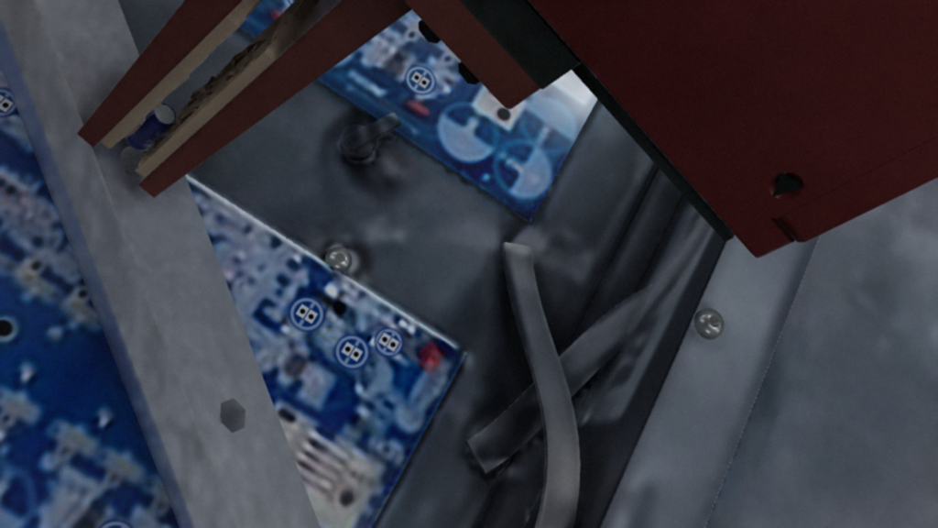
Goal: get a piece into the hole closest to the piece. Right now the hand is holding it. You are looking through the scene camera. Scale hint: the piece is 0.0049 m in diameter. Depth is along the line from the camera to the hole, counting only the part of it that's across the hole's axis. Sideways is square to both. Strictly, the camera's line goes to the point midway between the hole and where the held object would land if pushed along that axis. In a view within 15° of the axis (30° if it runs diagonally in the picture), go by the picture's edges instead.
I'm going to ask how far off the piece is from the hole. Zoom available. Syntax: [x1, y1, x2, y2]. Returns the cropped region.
[70, 90, 200, 220]
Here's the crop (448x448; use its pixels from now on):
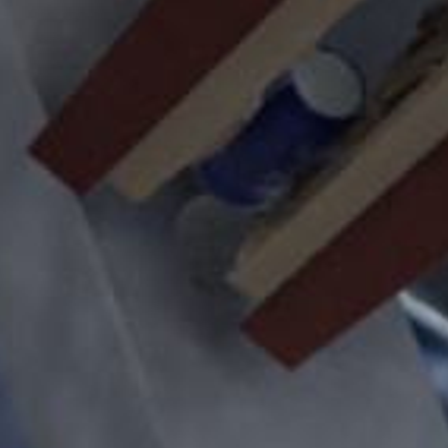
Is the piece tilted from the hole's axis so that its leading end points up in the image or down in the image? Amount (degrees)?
5° down
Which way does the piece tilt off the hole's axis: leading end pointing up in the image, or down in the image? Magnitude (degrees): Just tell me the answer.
5° down
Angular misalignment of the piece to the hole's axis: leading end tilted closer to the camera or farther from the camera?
farther
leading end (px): (233, 170)
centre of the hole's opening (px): (230, 252)
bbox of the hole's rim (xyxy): [175, 193, 283, 311]
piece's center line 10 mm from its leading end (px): (320, 91)
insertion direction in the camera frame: [-0.79, 0.32, 0.52]
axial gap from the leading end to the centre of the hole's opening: 2 mm
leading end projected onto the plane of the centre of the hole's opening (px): (207, 186)
